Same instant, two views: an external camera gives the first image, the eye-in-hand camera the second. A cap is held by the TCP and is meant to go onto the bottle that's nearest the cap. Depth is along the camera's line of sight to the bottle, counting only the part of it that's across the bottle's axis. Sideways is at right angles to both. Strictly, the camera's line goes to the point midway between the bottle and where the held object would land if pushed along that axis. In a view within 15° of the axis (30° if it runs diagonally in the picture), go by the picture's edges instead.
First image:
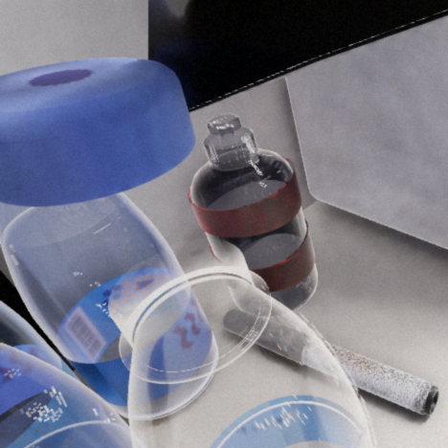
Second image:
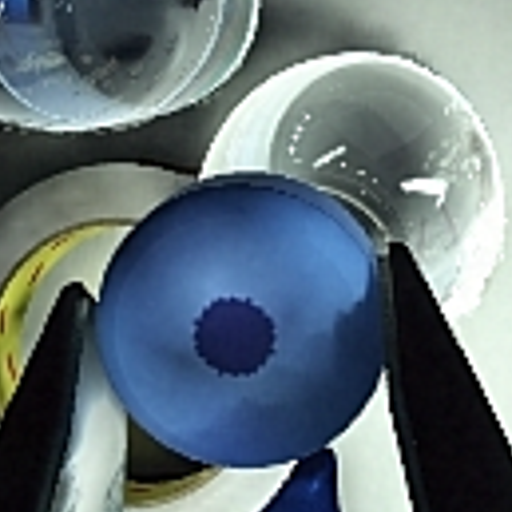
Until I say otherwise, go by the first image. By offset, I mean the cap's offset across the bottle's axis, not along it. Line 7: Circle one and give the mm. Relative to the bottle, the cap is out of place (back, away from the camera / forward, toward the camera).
Back, away from the camera, 3.0 mm

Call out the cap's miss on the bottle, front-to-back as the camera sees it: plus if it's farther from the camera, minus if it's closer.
+3.0 mm

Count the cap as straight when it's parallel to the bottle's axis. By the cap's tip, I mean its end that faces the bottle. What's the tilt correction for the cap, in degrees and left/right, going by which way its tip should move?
3.8° right
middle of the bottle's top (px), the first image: (197, 314)
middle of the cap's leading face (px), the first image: (98, 157)
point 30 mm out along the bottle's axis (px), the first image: (138, 201)
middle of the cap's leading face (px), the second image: (251, 305)
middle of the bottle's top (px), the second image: (313, 266)
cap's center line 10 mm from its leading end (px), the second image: (240, 331)
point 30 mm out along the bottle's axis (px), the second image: (281, 315)
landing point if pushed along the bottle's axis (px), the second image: (299, 245)
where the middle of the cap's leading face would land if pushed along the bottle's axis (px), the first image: (182, 312)

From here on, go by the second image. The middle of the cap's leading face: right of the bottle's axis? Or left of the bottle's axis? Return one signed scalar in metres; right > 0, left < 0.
-0.0021

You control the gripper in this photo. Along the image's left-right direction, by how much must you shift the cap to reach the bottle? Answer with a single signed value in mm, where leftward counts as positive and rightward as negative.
-2.1 mm

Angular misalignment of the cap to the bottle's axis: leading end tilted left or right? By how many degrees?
3.7 deg left
